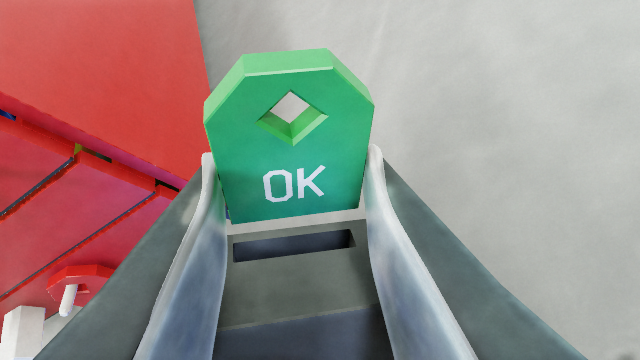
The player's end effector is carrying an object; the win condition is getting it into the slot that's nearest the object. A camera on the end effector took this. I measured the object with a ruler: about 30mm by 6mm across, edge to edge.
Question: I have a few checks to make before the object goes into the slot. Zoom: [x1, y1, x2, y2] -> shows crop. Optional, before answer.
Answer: [140, 0, 470, 330]
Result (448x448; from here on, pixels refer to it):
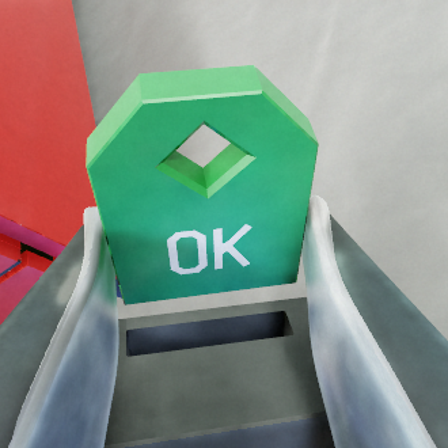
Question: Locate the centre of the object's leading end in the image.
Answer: (210, 280)
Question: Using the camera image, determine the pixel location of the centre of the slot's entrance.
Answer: (209, 332)
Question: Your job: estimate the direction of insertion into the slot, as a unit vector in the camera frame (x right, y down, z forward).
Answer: [-0.01, 0.83, 0.56]
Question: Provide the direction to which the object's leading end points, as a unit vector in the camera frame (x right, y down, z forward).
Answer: [-0.02, 0.64, 0.77]
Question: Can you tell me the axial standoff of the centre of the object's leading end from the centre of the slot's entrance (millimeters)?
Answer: 12.2 mm
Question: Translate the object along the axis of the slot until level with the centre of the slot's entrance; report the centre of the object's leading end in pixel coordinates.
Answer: (211, 331)
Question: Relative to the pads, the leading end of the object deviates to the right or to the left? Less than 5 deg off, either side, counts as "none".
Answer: none
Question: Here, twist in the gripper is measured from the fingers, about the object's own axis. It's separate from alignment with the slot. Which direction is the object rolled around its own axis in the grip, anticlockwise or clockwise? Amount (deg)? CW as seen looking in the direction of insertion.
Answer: anticlockwise, 6 deg
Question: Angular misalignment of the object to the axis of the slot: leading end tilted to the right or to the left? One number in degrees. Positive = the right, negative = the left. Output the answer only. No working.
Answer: 1
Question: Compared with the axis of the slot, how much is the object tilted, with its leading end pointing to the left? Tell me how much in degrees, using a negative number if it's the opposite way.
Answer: -1
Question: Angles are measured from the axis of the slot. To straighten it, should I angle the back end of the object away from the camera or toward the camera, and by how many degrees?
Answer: Away from the camera, 16 degrees
